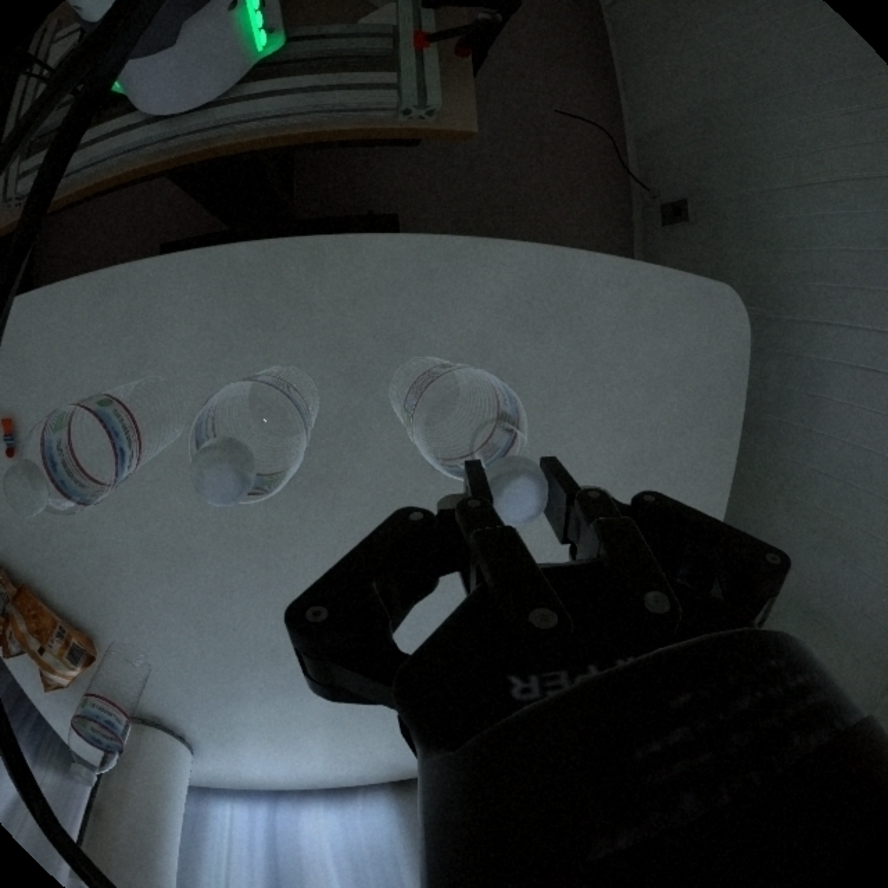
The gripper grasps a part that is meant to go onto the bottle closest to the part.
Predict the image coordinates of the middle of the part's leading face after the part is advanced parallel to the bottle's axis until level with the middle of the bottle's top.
[501, 476]

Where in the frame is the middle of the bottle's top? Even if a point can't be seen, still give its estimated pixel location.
[506, 453]

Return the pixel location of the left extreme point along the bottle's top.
[482, 455]

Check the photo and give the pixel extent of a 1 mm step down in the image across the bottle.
2.2

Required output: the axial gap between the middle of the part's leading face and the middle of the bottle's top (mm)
11.7

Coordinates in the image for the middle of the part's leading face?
[511, 486]

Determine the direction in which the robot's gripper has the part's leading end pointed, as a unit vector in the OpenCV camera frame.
[-0.03, -0.35, 0.94]

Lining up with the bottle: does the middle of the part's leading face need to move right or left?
right

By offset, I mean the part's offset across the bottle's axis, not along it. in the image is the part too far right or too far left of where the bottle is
too far left

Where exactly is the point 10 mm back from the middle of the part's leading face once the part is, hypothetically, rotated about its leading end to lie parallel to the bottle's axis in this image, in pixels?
[521, 495]

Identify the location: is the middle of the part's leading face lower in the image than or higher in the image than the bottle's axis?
lower

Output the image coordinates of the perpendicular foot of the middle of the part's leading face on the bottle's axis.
[517, 461]
